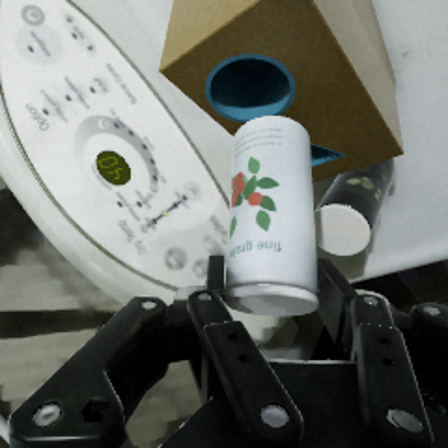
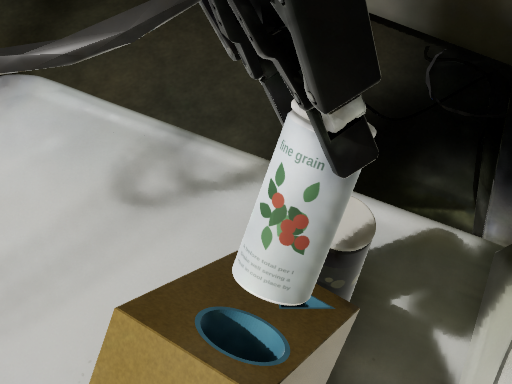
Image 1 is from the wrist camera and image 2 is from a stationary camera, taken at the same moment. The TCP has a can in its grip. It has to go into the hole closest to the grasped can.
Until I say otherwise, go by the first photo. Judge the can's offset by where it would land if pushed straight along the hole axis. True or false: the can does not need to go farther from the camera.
True
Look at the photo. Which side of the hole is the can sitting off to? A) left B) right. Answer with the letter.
B
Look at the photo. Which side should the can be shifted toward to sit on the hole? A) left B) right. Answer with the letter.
A
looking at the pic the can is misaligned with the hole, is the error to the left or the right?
to the right
